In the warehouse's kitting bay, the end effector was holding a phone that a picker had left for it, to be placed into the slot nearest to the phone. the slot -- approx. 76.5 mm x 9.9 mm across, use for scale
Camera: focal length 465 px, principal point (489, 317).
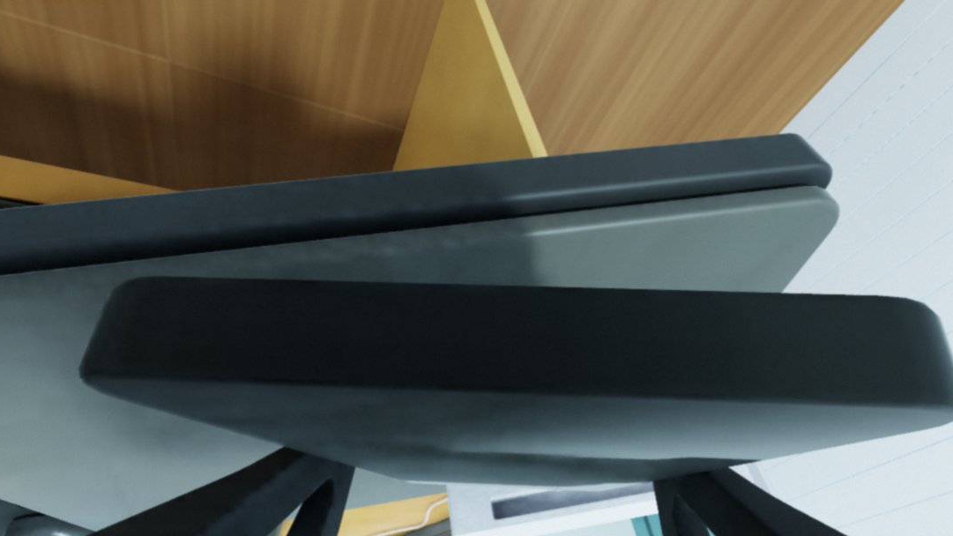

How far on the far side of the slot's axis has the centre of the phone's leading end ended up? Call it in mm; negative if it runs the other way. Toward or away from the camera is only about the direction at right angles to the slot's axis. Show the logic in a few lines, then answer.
Leading end at (504, 475), slot at (576, 493)
Gap along the axis ≈ 25.9 mm
Pushed straight in, it lands at (503, 494)
Its miss has a component of 25.7 px toward the camera
Scale that way ≈ 2.26 px/mm
Offset = 25.7 / 2.26 = 11.4 mm
Answer: -11.4
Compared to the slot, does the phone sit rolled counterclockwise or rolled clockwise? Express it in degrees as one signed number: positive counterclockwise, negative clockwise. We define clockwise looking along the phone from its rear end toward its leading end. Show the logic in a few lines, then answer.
Across its leading end, its midline runs from (420, 471) to (590, 479)
Matched to the slot, that would run from (420, 490) to (587, 460)
So it's rolled about 12° clockwise
Answer: -12
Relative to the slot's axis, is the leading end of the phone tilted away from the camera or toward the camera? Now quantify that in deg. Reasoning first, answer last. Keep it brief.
If it were straight, the phone would be seen about 18° from end-on
It's seen about 4° from end-on
Its rear end leans 18 - 4 = 14° toward the camera, so its leading end points away from the camera
Answer: away, 14°
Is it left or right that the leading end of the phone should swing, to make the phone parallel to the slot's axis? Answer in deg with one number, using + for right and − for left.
3
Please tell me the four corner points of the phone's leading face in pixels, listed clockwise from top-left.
(421, 459), (589, 467), (590, 491), (418, 483)
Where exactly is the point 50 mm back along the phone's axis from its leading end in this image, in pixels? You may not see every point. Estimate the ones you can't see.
(504, 464)
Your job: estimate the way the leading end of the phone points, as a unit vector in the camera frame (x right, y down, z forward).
[0.03, 0.38, 0.92]
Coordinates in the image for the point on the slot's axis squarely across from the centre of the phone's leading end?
(585, 474)
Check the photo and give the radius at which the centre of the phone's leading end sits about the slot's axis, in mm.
32.7 mm
